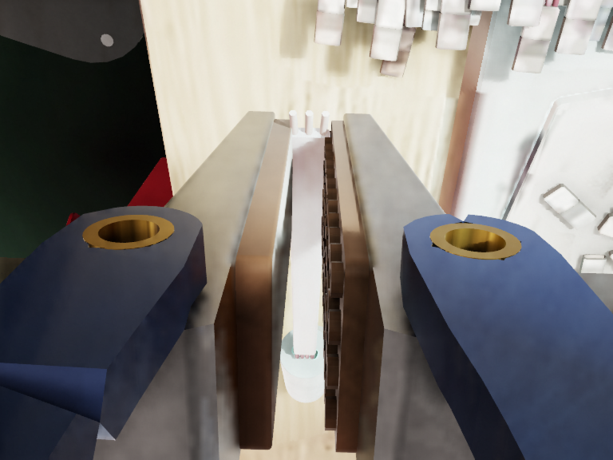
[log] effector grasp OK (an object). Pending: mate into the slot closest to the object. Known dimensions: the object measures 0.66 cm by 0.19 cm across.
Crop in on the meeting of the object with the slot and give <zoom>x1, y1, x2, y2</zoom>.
<zoom>250, 310, 350, 410</zoom>
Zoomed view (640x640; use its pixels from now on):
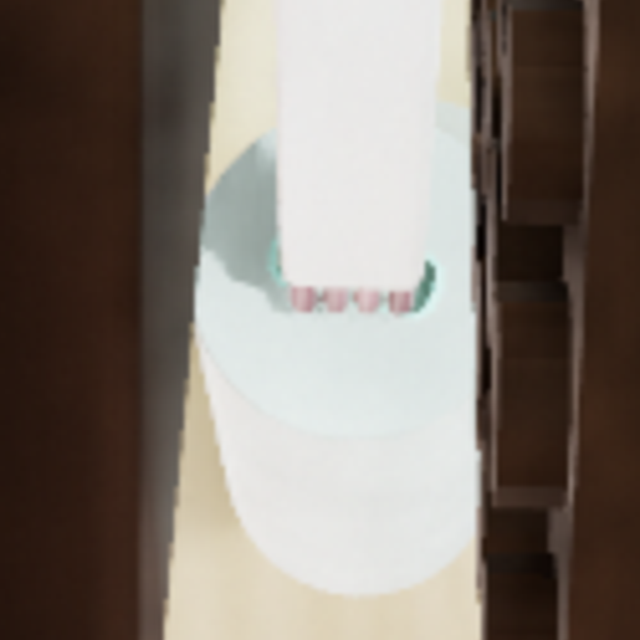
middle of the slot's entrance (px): [355, 269]
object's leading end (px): [352, 302]
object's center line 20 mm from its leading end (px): [354, 150]
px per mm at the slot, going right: 21.0
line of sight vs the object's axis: 18°
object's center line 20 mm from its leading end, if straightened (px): [348, 204]
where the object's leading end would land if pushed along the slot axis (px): [352, 313]

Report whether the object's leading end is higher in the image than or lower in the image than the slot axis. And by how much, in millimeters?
2.1 mm lower

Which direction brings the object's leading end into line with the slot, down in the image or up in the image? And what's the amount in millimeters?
2.1 mm up

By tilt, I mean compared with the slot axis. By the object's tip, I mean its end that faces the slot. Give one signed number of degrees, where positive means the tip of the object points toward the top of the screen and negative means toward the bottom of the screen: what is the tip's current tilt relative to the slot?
-7

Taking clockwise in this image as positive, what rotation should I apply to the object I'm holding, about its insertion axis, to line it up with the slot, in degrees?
+13°

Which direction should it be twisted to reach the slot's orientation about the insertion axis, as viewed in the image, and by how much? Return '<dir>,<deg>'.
clockwise,13
